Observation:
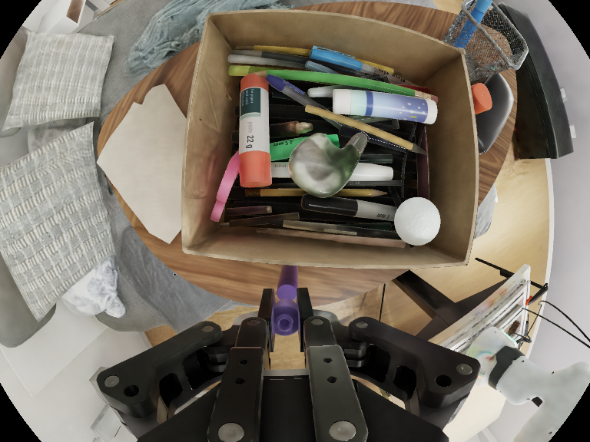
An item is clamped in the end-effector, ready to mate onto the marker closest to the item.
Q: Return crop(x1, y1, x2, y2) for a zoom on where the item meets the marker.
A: crop(250, 250, 350, 350)
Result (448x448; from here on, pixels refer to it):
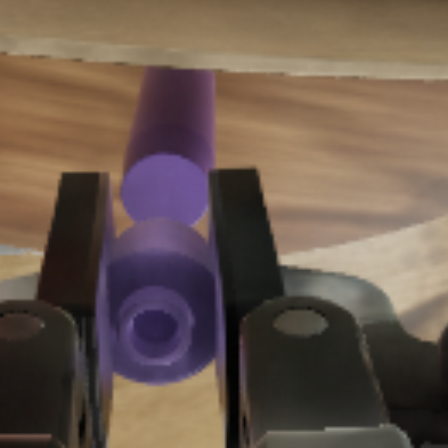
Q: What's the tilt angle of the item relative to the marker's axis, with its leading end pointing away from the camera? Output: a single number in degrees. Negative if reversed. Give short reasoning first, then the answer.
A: If it were straight, the item would be seen about 28° from end-on
It's seen about 17° from end-on
Its tail end leans 28 - 17 = 11° nearer to the camera, so its leading end points further from the camera
=> 11
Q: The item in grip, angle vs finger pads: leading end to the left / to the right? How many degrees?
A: 0°
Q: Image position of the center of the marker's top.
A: [165, 194]
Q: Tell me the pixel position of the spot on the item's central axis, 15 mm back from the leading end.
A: [159, 303]
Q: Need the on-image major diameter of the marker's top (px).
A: 91 px
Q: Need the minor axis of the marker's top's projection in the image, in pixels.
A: 82 px
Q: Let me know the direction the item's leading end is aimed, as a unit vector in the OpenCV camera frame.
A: [-0.02, 0.09, 1.00]
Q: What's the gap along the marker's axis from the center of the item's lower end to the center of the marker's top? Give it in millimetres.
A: 31.8 mm
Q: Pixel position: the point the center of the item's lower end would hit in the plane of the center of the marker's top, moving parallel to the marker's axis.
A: [166, 182]
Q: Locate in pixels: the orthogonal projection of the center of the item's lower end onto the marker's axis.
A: [160, 284]
